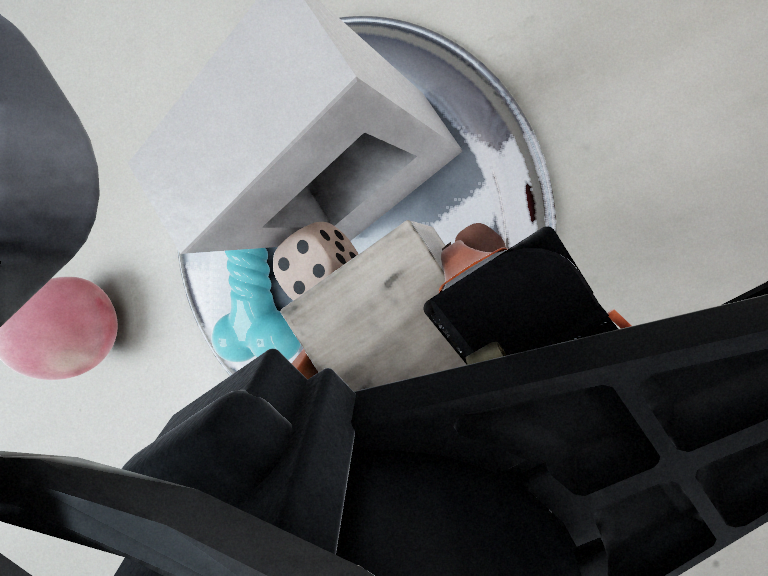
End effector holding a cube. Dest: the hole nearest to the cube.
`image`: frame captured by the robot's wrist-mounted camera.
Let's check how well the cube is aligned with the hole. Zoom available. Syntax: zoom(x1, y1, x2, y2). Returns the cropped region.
zoom(90, 0, 530, 440)
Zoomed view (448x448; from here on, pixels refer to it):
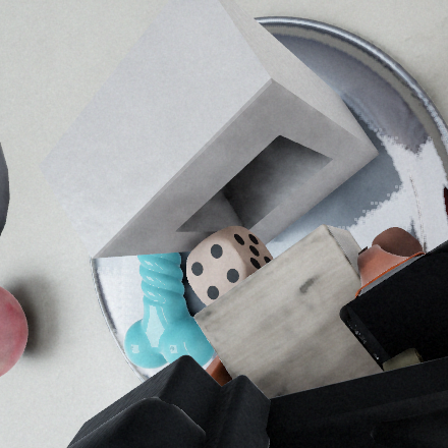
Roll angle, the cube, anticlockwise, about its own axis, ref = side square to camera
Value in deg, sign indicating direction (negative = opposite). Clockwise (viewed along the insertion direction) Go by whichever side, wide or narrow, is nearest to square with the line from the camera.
16
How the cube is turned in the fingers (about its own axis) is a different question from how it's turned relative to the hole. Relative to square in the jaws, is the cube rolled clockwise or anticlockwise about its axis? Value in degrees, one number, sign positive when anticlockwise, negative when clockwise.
-2
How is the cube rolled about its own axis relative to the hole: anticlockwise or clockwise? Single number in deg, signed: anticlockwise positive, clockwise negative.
-9
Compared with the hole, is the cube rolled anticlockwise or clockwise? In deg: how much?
9 degrees clockwise
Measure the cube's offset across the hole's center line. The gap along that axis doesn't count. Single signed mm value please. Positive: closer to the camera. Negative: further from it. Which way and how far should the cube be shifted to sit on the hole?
-18
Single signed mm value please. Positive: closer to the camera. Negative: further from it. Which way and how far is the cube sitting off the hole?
18
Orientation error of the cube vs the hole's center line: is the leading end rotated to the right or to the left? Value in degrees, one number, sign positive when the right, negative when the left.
0
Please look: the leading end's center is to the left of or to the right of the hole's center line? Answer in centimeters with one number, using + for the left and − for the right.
0.9
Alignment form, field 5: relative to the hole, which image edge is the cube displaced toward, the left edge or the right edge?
Left edge
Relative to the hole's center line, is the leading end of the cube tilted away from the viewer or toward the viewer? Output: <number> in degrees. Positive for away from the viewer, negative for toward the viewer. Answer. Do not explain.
-3
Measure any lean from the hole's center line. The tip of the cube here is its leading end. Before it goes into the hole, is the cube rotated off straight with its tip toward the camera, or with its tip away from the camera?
It's rotated with its tip toward the camera.
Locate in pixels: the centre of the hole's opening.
(260, 192)
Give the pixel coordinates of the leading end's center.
(279, 268)
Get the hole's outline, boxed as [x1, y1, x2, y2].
[174, 134, 333, 231]
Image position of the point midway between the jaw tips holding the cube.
(316, 315)
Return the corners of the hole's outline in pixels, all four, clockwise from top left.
(174, 231), (279, 134), (333, 159), (247, 231)
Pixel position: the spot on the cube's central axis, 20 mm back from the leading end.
(312, 318)
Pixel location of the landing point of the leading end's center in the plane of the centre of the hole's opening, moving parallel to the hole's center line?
(229, 190)
